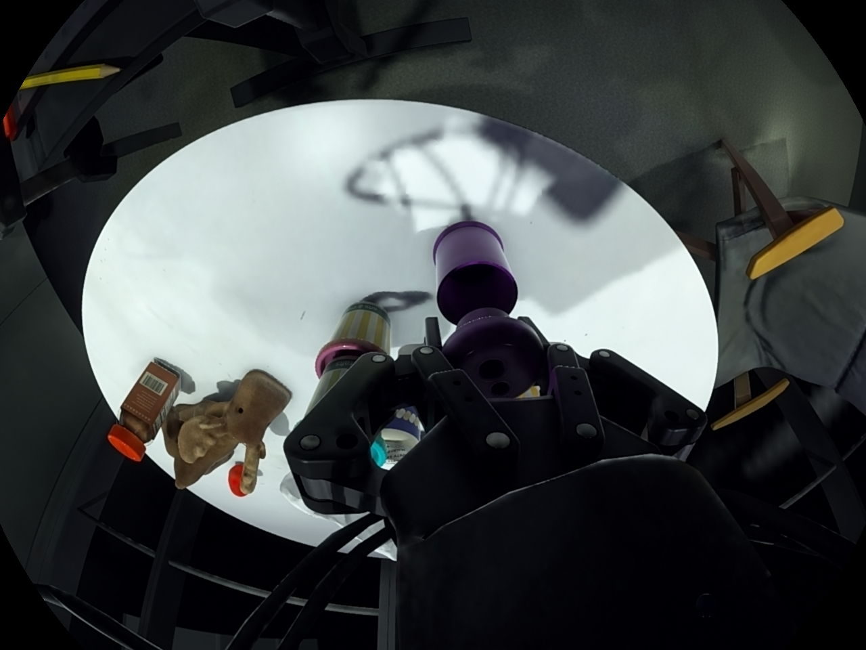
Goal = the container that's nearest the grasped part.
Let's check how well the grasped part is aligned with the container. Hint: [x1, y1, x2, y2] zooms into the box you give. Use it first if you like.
[370, 240, 560, 430]
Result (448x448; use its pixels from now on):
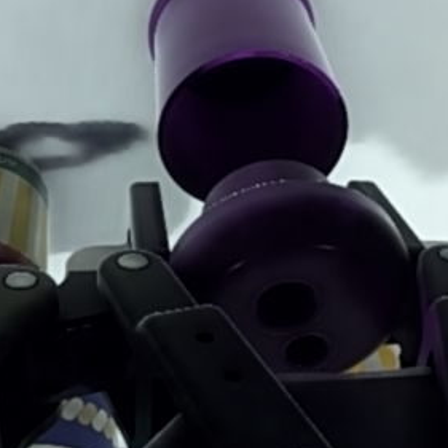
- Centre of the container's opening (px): [253, 136]
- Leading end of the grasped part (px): [270, 218]
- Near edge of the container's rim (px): [237, 58]
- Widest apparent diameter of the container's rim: 179 px
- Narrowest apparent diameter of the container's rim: 148 px
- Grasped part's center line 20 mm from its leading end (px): [286, 286]
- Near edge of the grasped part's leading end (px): [259, 161]
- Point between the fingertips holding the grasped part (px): [251, 215]
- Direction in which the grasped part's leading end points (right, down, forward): [-0.03, -0.60, 0.80]

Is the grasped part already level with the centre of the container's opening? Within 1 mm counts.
No
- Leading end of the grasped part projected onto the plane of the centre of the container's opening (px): [259, 161]

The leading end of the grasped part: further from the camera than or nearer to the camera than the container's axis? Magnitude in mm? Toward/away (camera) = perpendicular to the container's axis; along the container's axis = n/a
Further, 6.8 mm

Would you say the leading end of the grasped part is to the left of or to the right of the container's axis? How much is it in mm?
0.0 mm

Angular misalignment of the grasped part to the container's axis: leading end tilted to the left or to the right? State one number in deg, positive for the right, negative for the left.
-2
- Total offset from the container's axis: 6.8 mm
